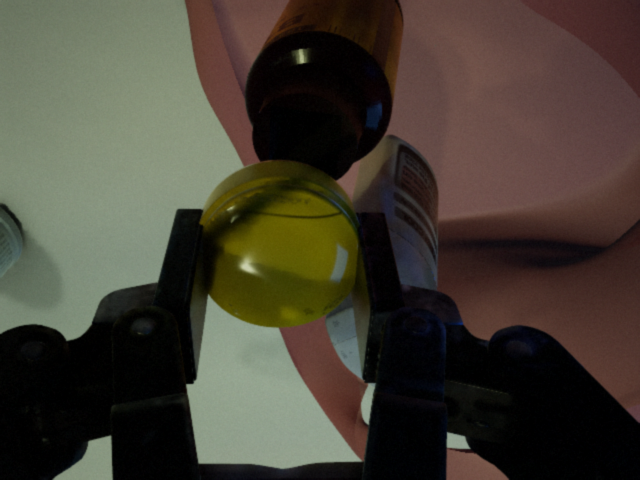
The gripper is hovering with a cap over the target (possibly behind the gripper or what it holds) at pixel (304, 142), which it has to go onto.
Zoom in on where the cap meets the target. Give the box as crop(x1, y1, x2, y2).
crop(100, 0, 480, 380)
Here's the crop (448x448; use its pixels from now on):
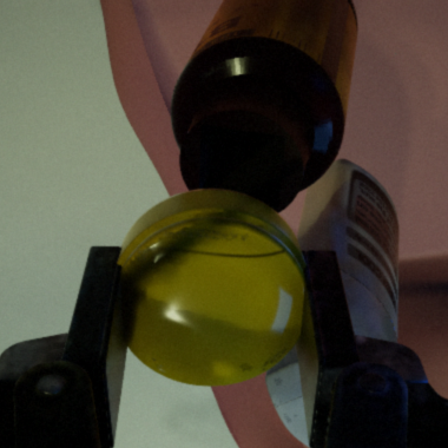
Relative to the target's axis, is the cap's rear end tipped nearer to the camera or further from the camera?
nearer
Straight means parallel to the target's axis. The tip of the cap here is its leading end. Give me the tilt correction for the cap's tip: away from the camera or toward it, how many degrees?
Toward the camera, 10°
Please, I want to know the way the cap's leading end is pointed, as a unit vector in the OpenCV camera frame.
[-0.07, -0.51, 0.86]
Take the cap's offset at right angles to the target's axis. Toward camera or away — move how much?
4 mm toward the camera.
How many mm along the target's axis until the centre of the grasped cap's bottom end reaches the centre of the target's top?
40 mm
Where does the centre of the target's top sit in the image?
(240, 168)
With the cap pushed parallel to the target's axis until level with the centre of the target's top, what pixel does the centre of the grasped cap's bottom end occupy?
(241, 181)
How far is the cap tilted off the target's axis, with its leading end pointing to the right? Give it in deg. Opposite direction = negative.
-10
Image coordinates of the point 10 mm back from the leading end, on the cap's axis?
(211, 298)
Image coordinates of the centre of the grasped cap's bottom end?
(211, 274)
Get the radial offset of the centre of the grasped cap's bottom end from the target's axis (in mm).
4
